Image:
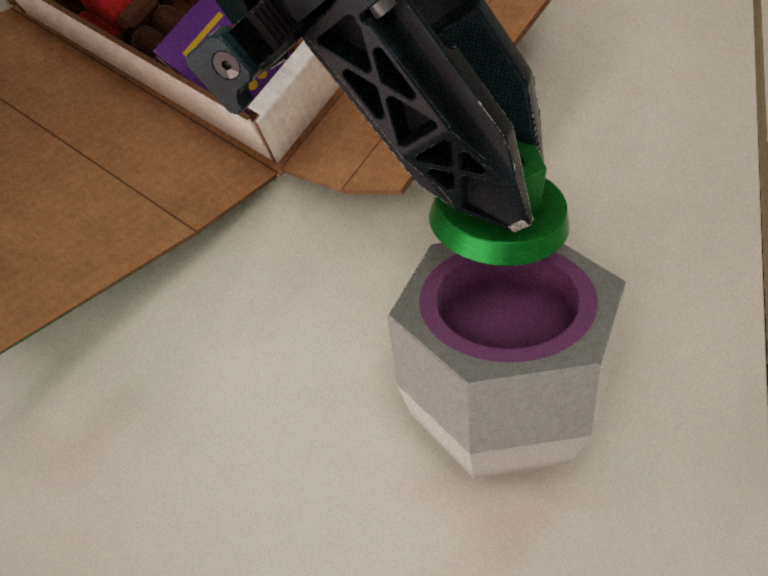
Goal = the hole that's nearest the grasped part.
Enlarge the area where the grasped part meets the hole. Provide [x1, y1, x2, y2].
[370, 150, 640, 420]
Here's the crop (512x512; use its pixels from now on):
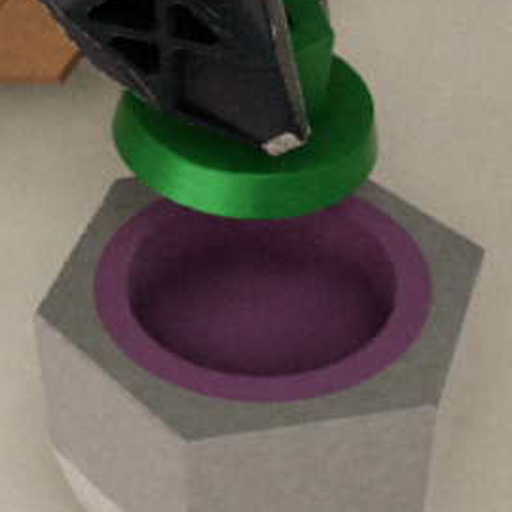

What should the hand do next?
Tilt the grasped part's rear end 6 degrees left, pivoting on its leading end. Move the grasped part 2.6 mm right and 11.4 mm closer to the camera. Then push it straight in.
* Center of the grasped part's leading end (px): [243, 133]
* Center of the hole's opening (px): [259, 279]
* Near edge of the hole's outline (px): [259, 376]
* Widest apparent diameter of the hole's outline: 271 px
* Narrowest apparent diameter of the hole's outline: 181 px
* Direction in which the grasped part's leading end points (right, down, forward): [0.00, 0.72, 0.69]
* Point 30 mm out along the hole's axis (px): [261, 129]
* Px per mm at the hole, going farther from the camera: 4.2
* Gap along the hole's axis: 20.8 mm
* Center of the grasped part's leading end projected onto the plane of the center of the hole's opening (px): [243, 233]
